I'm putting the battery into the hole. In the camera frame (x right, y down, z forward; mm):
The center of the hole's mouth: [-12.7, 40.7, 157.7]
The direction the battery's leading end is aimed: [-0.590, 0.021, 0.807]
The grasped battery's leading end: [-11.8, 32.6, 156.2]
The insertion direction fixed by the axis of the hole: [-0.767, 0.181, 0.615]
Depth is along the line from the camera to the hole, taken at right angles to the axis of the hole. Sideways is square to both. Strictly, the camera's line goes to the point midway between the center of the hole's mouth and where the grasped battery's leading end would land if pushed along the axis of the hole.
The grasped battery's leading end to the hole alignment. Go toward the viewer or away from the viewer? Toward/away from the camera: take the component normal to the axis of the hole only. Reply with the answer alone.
away
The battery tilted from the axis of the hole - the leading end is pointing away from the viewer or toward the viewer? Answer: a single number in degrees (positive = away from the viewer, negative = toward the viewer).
+13.9
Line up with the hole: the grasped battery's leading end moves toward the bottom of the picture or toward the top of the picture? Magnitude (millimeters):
8 mm down
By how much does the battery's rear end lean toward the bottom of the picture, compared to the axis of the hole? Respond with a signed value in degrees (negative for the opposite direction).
+11.0
